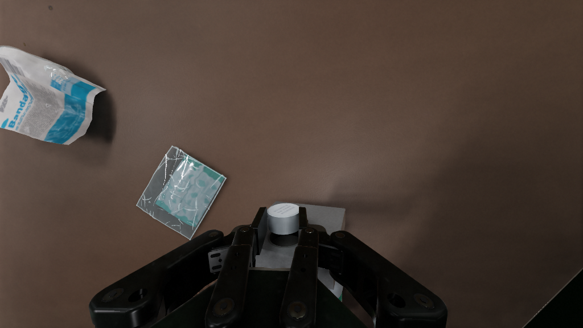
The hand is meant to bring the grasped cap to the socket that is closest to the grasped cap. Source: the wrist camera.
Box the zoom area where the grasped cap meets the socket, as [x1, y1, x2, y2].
[230, 190, 330, 290]
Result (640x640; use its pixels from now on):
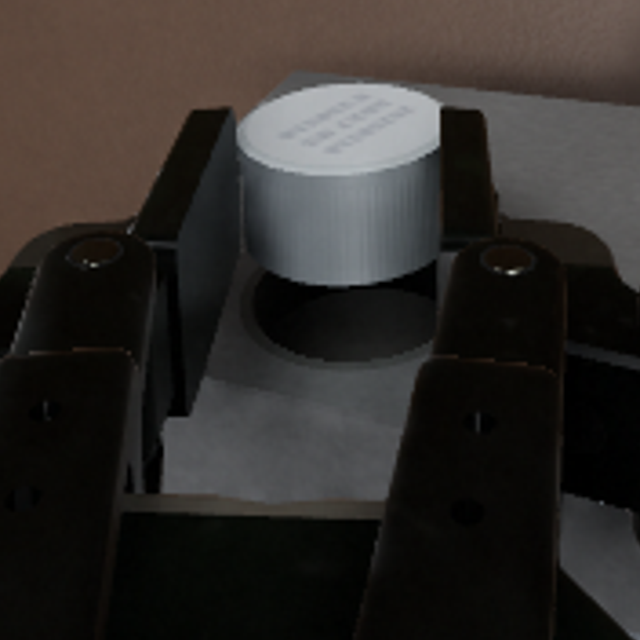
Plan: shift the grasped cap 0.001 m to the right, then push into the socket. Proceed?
No. Tilt the grasped cap's rear end 2° toward the viewer, pivoting on its leading end. Then make that move, and guide it straight in.
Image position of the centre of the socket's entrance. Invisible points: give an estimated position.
(359, 291)
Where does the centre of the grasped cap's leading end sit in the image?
(350, 227)
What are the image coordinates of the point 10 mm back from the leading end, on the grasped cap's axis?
(347, 160)
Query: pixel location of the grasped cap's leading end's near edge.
(354, 285)
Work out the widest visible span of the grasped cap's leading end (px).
212
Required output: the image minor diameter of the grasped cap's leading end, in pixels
105
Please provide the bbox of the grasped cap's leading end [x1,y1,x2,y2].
[245, 179, 456, 285]
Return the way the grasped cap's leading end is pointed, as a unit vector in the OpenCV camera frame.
[0.04, 0.99, 0.16]
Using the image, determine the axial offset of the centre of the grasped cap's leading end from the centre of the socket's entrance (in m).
0.010
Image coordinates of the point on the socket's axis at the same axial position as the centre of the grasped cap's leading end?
(355, 226)
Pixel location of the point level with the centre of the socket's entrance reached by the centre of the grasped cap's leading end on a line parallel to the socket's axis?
(355, 292)
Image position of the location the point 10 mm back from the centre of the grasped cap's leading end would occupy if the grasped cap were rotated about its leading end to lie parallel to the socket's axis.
(346, 162)
